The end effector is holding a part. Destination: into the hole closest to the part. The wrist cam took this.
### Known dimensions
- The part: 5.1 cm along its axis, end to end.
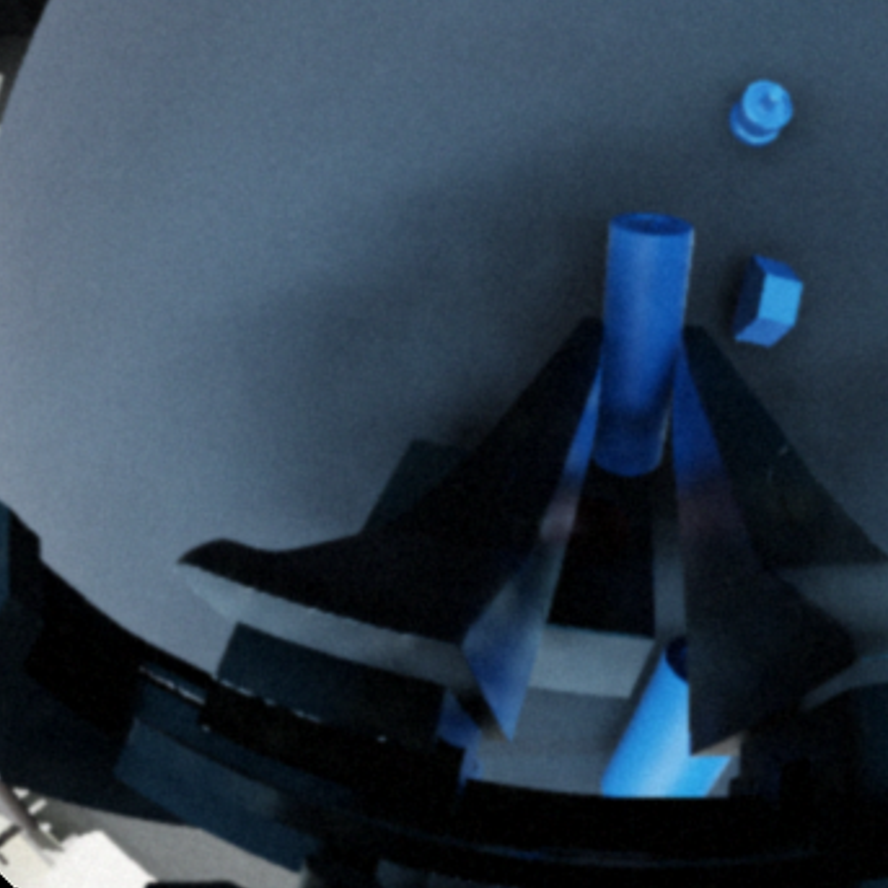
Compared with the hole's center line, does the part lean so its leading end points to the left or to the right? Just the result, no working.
right
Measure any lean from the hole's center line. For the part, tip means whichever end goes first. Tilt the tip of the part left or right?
Left
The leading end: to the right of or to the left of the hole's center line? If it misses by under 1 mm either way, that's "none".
right
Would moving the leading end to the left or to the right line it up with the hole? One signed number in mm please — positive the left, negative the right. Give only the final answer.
4.8
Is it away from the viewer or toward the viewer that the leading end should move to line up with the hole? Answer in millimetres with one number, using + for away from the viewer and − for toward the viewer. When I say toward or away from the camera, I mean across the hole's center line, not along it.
-5.0
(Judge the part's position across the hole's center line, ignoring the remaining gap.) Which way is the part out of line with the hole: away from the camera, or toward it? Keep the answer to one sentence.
It is out of line away from the camera.
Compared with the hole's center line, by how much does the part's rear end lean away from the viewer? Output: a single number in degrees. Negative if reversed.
-1.9
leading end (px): [625, 457]
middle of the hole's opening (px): [587, 525]
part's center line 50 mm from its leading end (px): [651, 223]
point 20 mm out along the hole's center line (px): [602, 456]
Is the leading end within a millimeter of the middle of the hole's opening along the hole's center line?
no
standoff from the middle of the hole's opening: 17.2 mm
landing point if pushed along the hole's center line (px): [612, 515]
